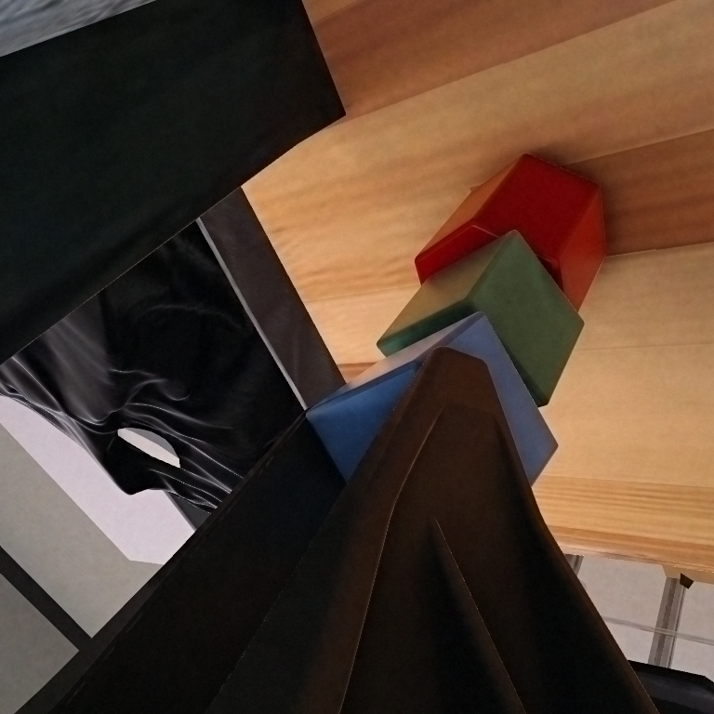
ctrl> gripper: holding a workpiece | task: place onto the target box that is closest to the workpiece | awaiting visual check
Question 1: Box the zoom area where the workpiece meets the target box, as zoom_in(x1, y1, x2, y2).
zoom_in(260, 180, 700, 620)
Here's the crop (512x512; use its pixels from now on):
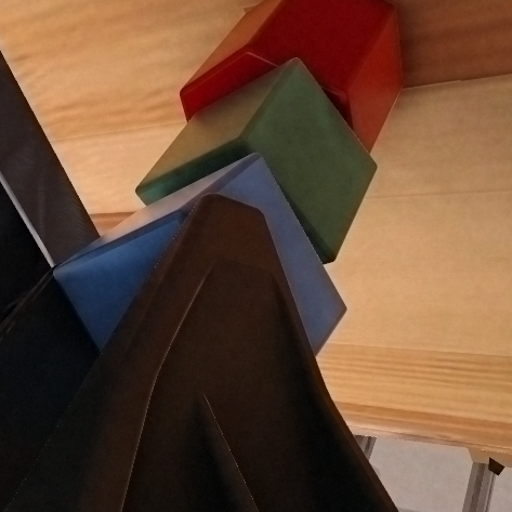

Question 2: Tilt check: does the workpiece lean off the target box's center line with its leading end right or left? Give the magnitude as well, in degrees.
right, 9 degrees

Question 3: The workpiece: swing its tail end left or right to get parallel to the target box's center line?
right

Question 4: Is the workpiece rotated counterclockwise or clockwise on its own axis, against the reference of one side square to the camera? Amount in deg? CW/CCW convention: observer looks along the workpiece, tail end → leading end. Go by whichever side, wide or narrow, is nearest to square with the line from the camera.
clockwise, 19 degrees

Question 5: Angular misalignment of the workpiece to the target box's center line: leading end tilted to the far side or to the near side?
far side

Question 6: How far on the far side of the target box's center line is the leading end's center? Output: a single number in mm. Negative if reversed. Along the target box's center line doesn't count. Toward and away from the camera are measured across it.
-2

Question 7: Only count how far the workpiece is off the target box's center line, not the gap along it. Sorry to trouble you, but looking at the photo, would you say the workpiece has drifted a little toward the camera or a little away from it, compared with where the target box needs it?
toward

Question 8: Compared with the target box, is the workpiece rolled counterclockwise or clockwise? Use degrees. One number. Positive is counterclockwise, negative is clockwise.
0

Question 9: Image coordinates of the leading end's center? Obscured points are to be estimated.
(237, 256)

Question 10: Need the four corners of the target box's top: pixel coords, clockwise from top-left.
(130, 191), (239, 137), (337, 264), (218, 297)

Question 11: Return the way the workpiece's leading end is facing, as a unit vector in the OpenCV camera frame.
[0.54, -0.35, 0.76]

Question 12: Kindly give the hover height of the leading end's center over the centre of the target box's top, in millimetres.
7 mm

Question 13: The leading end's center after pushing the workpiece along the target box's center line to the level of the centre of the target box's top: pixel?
(253, 230)
